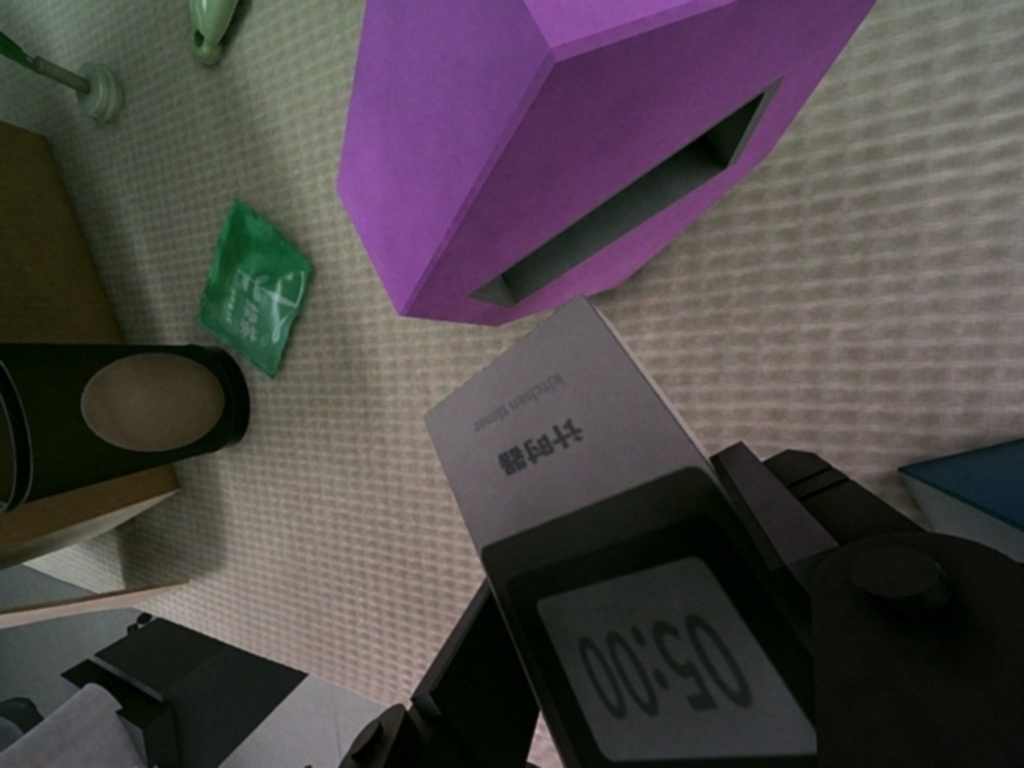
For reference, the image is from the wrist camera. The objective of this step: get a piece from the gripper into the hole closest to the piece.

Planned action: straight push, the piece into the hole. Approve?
No. Swing the piece's tail end 3° to the left and 18° away from the viewer, pivoting on its leading end. Turn it 3° clockwise, as seen from its tail end. Shift the piece 35 mm to the right and 11 mm toward the viewer. Then push it straight in.

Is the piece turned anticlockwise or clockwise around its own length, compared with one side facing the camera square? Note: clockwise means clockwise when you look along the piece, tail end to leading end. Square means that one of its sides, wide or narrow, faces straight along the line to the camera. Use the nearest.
anticlockwise
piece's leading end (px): [513, 367]
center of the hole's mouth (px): [603, 228]
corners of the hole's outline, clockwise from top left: [476, 291], [766, 89], [726, 168], [515, 303]
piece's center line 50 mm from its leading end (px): [607, 551]
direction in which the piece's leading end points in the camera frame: [-0.42, -0.83, 0.36]
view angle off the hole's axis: 72°
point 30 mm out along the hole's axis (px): [668, 346]
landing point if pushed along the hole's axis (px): [486, 314]
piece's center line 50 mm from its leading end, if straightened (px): [598, 533]
